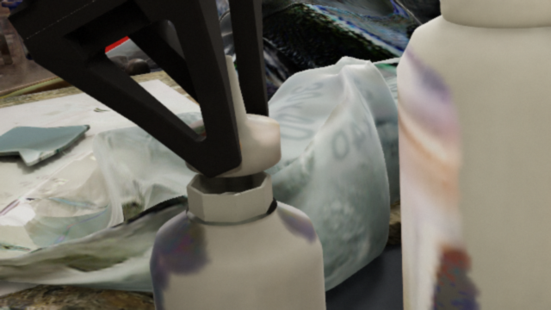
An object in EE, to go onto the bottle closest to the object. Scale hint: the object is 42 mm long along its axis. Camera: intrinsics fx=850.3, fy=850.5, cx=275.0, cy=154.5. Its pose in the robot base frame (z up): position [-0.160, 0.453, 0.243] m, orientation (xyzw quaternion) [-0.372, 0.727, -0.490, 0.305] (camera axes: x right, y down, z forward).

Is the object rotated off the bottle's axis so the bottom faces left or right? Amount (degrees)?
left, 1.3 degrees

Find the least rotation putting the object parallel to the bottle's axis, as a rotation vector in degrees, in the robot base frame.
[-1, 2, 0]

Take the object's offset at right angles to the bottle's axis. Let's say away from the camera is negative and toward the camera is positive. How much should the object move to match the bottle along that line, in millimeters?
+13.6 mm

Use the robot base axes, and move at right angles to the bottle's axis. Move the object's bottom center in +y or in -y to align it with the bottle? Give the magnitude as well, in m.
+y, 0.0086 m

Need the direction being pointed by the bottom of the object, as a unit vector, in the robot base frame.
[0.03, 0.01, -1.00]
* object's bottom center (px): [233, 160]
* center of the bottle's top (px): [228, 180]
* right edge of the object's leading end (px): [281, 156]
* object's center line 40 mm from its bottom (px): [225, 59]
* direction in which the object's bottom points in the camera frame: [0.05, 0.93, 0.35]
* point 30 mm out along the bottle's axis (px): [220, 102]
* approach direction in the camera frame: [0.08, 0.94, 0.33]
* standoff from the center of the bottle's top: 0.0028 m
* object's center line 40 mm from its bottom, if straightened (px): [223, 58]
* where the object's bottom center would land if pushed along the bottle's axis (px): [234, 167]
